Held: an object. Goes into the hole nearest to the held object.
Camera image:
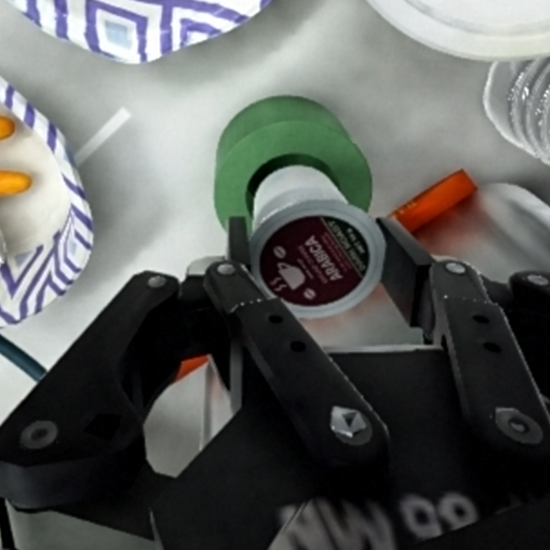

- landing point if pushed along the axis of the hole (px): [292, 192]
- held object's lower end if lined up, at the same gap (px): [295, 206]
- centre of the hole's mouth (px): [292, 196]
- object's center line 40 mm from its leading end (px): [311, 255]
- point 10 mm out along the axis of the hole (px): [295, 207]
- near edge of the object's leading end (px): [285, 166]
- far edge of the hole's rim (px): [303, 235]
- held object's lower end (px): [295, 202]
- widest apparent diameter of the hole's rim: 95 px
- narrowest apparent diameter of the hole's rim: 83 px
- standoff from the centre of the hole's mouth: 9.1 mm
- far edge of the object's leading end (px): [304, 235]
